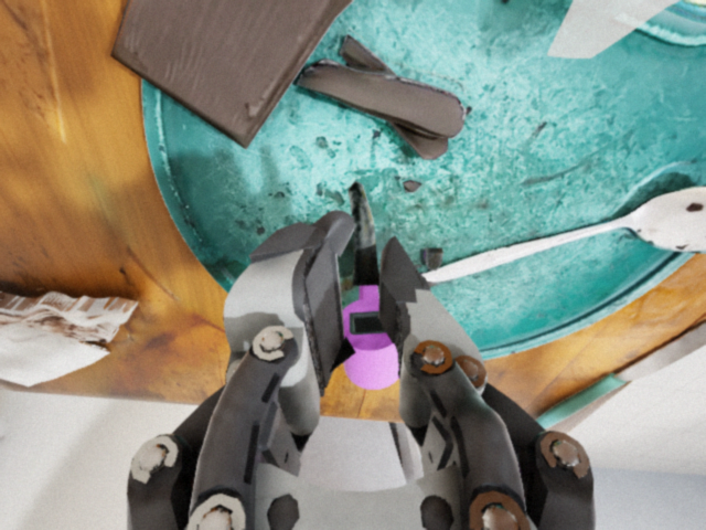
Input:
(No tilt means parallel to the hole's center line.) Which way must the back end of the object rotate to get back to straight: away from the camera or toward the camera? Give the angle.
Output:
Toward the camera, 11°

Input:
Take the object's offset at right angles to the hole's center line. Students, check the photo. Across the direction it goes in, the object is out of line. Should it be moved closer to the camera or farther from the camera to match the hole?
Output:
Farther

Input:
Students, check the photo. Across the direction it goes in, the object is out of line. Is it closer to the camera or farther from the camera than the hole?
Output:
Closer

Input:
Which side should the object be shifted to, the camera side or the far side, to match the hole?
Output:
The far side, 4 mm.
